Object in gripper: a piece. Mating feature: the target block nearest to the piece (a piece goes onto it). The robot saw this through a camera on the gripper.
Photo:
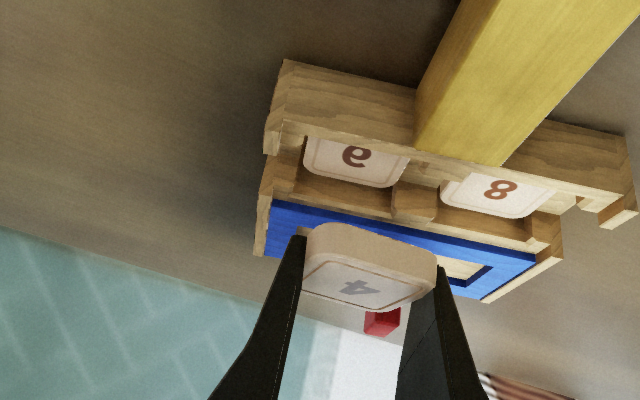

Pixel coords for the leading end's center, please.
(359, 256)
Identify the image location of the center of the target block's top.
(356, 156)
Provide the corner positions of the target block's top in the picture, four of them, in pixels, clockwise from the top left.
(313, 113), (423, 138), (392, 191), (300, 172)
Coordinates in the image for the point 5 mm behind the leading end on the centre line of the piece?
(356, 277)
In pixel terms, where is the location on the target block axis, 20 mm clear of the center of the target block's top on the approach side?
(347, 221)
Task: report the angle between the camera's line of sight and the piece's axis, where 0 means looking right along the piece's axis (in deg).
67.7
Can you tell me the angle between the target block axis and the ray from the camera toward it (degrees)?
55.7
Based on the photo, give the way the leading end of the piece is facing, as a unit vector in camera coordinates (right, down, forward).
[0.16, -0.87, 0.47]
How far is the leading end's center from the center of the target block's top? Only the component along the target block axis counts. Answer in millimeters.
32.4 mm
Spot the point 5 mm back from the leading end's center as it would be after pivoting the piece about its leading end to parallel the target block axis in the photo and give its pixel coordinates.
(356, 277)
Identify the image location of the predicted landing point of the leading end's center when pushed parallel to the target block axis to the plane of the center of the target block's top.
(373, 141)
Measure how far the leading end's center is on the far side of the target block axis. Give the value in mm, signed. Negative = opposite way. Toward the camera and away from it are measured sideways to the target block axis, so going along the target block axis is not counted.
-7.8
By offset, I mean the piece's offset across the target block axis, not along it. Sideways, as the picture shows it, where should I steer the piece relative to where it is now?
Further left
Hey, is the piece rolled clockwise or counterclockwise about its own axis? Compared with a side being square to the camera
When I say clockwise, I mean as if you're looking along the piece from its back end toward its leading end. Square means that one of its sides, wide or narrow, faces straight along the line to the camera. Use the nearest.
Clockwise
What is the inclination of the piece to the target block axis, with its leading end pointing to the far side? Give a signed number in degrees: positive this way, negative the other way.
-0.5
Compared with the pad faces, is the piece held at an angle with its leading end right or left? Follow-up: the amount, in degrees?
0.8° right
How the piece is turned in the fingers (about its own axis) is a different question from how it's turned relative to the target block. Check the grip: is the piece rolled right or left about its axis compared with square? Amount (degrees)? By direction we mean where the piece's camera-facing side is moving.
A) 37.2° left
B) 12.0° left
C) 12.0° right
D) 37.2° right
C
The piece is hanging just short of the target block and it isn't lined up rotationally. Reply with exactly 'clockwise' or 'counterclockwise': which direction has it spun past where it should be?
clockwise
